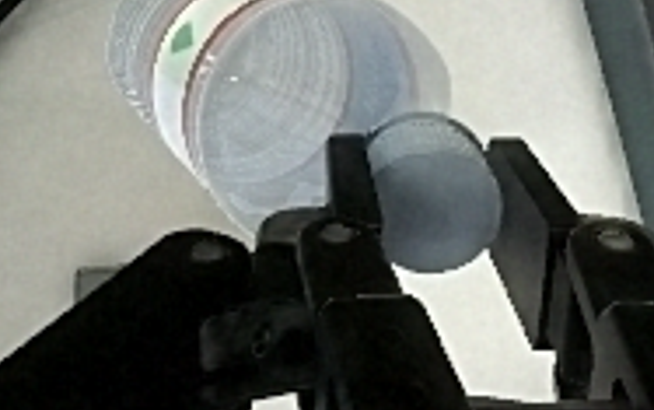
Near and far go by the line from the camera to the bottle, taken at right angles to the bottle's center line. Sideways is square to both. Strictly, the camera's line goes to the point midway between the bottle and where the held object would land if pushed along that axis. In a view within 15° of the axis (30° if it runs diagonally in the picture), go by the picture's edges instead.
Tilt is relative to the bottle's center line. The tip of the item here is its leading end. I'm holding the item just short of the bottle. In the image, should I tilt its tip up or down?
Down

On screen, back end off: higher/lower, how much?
Lower, 17°

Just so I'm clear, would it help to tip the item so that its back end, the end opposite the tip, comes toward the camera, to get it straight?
No

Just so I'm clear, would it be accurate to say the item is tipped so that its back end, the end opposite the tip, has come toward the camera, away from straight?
Yes
